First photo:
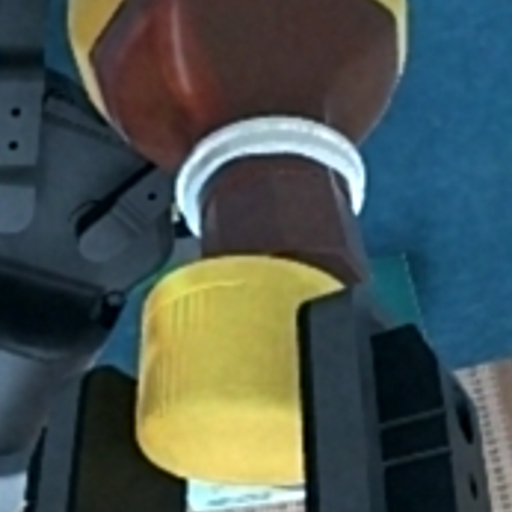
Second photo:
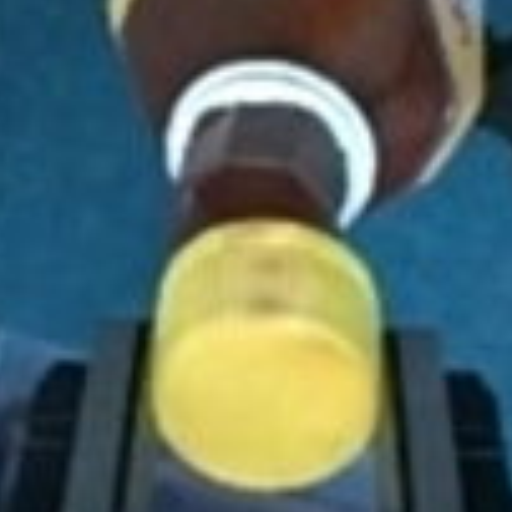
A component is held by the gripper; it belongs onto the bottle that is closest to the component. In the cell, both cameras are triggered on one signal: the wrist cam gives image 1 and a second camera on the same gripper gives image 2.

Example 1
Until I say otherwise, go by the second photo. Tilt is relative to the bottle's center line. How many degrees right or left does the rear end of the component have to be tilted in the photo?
4.9° left.
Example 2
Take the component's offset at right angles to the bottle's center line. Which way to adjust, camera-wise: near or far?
Near.
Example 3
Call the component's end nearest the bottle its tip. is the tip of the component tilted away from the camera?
no
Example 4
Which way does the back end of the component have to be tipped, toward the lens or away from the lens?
Toward the lens
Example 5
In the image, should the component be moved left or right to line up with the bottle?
Left
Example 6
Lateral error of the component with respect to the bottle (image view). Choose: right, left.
Right
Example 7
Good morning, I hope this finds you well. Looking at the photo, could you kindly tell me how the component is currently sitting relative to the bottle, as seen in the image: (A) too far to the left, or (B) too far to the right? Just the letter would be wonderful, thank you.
B
